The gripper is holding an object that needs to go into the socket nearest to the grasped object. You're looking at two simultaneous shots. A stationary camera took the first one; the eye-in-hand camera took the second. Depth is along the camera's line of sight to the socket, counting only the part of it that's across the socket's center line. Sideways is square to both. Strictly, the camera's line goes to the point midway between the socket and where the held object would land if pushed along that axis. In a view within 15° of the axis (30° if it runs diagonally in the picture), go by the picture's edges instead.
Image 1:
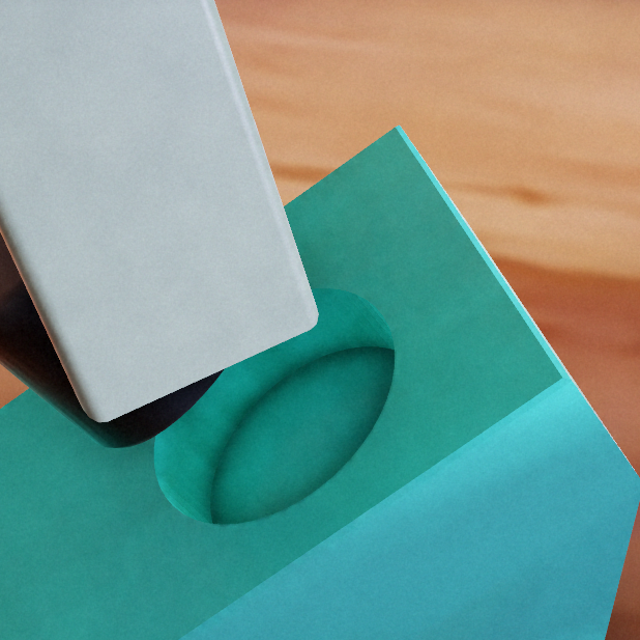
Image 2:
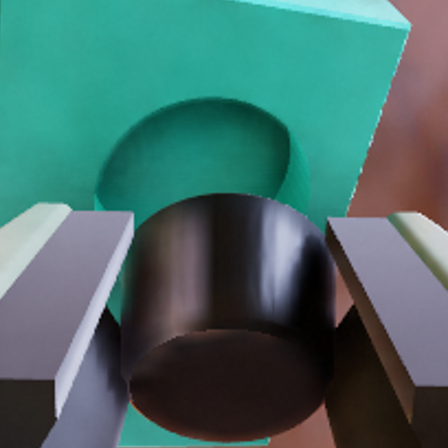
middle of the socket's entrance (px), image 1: (270, 401)
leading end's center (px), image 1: (179, 333)
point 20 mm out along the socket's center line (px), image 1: (168, 293)
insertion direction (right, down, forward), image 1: [0.47, 0.55, 0.69]
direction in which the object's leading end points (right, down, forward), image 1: [0.67, 0.52, 0.53]
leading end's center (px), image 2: (228, 272)
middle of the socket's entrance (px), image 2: (205, 200)
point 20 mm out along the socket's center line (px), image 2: (232, 280)
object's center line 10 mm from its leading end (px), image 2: (228, 329)
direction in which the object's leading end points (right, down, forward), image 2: [-0.02, -0.76, 0.65]
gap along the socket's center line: 16 mm
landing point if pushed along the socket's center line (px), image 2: (208, 211)
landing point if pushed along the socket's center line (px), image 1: (259, 415)
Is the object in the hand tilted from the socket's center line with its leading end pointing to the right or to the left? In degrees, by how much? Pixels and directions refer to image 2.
14 degrees right
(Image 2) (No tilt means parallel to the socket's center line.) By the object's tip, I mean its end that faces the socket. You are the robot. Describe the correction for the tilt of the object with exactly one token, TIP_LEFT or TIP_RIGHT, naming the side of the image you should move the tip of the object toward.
TIP_LEFT
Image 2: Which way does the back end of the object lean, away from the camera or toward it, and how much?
Away from the camera, 6 degrees.
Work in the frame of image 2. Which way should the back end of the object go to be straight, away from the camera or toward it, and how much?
Toward the camera, 6 degrees.
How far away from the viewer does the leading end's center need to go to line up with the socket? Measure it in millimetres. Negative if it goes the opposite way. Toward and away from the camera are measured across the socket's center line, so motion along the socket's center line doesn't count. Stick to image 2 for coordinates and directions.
-2
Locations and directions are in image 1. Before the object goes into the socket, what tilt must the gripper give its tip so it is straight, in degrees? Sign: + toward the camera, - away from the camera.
-12°
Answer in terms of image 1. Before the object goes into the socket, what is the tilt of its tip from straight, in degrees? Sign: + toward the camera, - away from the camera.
+12°
